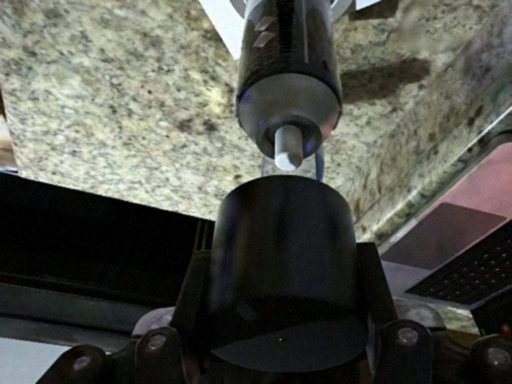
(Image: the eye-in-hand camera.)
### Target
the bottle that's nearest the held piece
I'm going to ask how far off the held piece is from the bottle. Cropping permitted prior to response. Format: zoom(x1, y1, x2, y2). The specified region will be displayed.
zoom(110, 114, 380, 384)
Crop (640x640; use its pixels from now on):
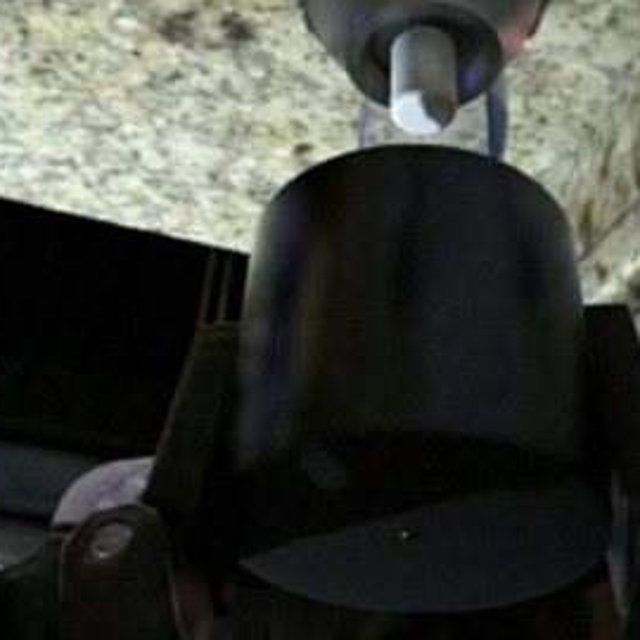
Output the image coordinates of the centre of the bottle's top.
(423, 116)
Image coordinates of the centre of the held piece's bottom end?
(411, 259)
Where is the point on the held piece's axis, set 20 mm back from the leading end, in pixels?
(411, 363)
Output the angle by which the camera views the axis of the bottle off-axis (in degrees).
48°
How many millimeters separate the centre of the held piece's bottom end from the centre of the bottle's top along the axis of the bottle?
31.2 mm
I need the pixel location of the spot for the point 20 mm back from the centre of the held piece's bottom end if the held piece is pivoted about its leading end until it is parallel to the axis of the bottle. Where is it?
(410, 371)
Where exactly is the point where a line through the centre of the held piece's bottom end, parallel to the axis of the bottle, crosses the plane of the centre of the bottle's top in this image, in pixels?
(412, 114)
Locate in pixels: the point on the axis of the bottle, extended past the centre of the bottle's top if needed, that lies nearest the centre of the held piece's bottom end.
(423, 260)
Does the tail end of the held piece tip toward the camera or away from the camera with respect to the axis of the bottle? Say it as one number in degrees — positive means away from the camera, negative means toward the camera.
-7
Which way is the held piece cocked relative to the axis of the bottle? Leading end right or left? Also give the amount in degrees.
0°
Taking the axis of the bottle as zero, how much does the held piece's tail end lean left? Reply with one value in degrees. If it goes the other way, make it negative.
0
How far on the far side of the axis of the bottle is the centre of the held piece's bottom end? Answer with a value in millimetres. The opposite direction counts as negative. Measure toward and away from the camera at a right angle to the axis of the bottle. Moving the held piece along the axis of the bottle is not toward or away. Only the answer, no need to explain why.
-0.3
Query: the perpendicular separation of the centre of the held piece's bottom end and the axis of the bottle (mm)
1.9 mm
